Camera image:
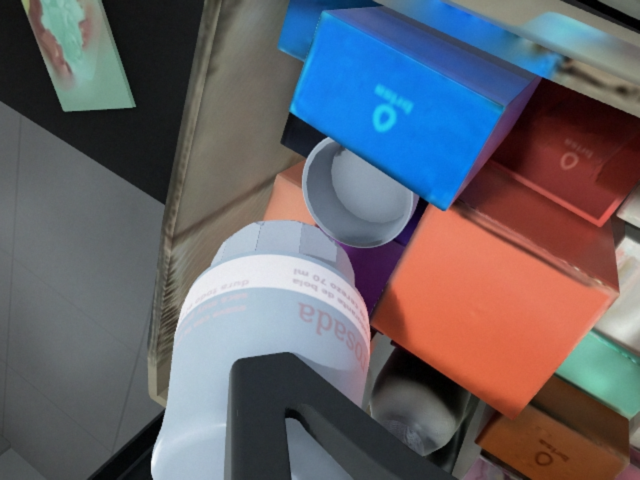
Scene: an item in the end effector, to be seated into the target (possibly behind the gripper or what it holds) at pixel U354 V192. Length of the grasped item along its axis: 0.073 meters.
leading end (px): (283, 276)
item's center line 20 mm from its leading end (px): (277, 319)
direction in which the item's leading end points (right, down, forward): [0.04, -0.59, 0.81]
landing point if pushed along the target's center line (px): (368, 204)
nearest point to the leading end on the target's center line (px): (264, 259)
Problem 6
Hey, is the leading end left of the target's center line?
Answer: no
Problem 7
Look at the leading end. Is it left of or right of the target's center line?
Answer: right
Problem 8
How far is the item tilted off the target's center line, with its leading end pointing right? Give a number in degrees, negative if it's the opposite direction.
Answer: -24
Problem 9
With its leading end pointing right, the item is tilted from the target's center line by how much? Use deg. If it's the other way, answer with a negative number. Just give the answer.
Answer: -24
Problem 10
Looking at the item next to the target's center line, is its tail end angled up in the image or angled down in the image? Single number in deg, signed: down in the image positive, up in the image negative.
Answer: 11
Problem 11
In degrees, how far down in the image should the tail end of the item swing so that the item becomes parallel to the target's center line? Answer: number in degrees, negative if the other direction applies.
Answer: -11
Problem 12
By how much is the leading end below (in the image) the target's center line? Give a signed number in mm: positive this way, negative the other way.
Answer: 5
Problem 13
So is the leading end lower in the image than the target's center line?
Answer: yes
